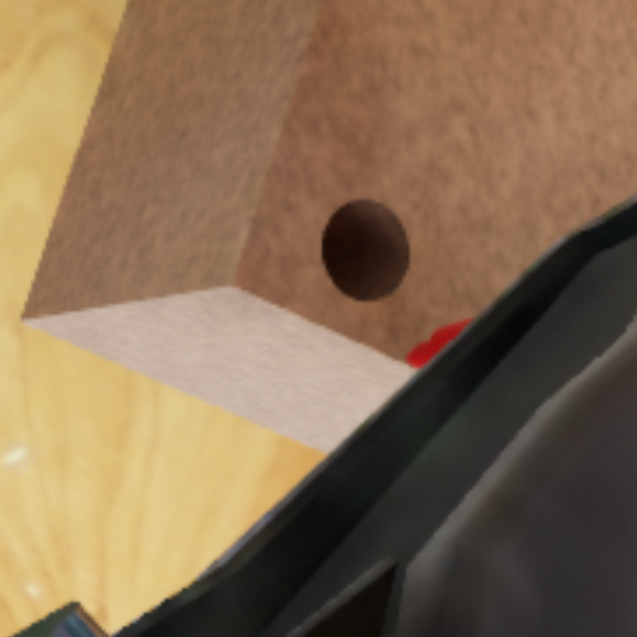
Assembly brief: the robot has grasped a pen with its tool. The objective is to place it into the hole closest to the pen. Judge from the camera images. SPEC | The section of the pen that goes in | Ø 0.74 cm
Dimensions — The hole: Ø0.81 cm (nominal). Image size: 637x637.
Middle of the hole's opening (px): (366, 250)
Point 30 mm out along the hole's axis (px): (593, 210)
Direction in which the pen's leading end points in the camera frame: [-0.54, 0.07, 0.84]
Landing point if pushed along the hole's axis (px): (398, 359)
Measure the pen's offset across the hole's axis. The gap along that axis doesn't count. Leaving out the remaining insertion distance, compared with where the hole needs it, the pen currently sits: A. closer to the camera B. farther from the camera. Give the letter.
B
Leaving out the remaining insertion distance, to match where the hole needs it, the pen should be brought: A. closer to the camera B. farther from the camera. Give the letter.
A
